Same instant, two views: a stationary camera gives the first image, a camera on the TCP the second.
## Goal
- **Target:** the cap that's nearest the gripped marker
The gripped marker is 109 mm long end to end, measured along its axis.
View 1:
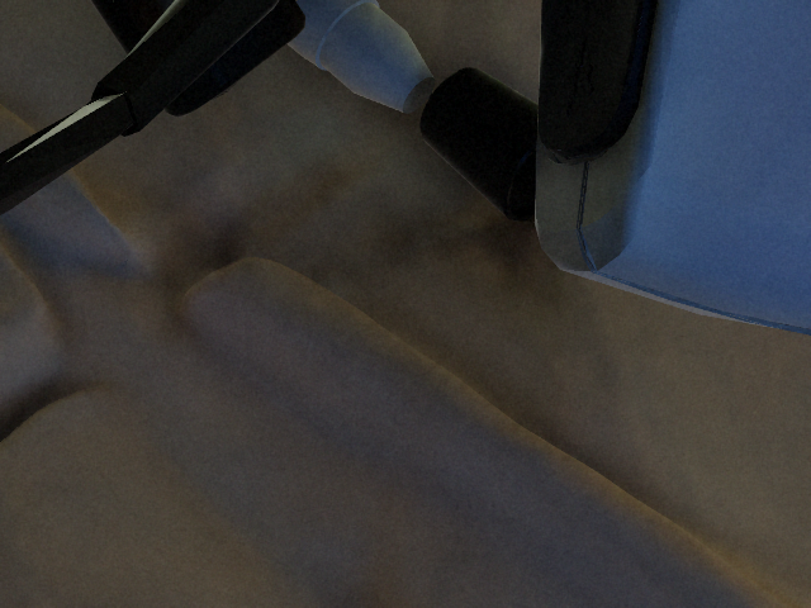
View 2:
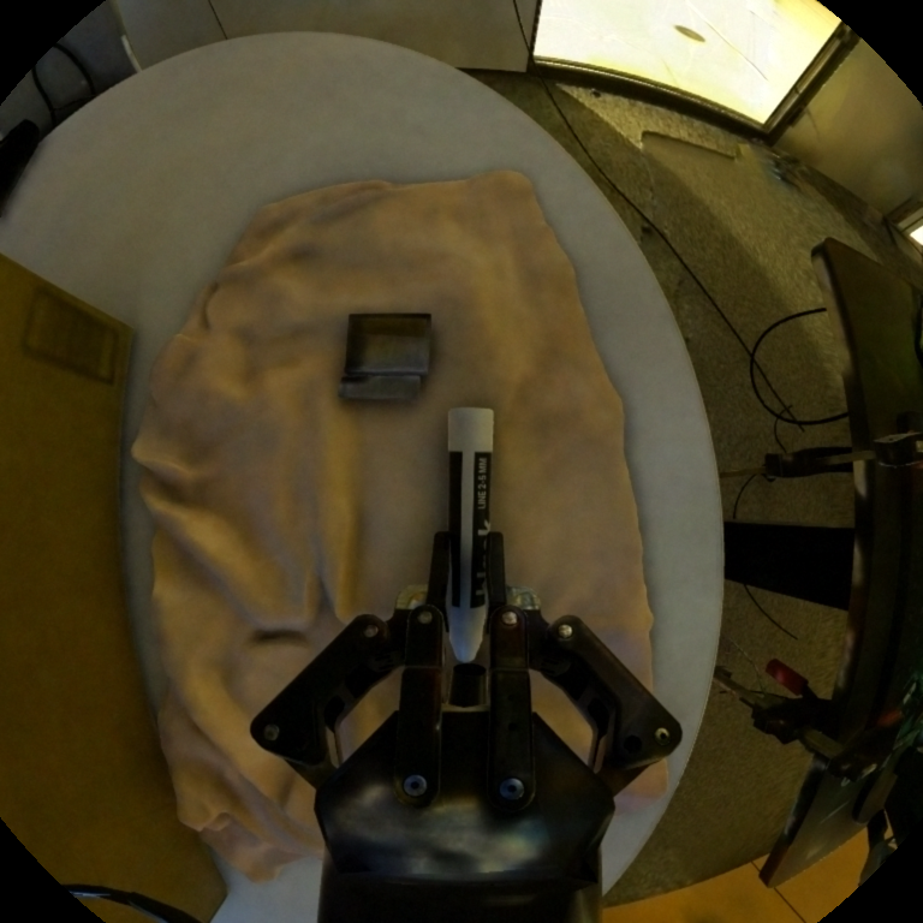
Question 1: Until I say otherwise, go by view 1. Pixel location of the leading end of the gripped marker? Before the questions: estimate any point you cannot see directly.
(419, 95)
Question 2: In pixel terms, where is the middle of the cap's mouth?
(451, 105)
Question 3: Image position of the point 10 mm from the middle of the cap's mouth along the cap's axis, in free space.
(412, 75)
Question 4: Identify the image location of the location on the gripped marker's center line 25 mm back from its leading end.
(321, 12)
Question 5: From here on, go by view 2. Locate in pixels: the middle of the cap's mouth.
(469, 669)
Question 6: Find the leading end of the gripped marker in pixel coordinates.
(465, 657)
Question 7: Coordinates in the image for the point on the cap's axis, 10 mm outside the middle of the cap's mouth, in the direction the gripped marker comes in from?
(470, 649)
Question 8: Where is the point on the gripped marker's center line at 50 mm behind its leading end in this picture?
(468, 553)
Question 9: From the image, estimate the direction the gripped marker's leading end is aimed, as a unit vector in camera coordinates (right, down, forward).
[-0.02, 1.00, 0.04]
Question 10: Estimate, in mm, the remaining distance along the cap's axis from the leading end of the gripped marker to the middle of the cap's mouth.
6 mm
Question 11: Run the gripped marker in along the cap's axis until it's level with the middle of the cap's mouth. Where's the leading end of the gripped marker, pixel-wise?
(464, 669)
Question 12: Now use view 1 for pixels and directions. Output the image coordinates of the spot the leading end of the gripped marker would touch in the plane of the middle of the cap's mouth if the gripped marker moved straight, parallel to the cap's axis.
(442, 113)
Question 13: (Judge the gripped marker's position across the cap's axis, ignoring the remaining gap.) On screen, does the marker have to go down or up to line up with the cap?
Up
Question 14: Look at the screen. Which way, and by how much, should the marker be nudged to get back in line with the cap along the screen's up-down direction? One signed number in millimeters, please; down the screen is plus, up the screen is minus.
-2 mm
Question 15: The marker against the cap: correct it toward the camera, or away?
away
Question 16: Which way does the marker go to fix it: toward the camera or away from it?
Away from the camera, 1 mm.
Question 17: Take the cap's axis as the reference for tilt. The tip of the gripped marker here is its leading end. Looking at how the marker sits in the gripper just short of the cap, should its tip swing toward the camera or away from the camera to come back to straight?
Its tip should swing 8.0° toward the camera.
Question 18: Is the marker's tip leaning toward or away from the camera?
It's leaning away from the camera.
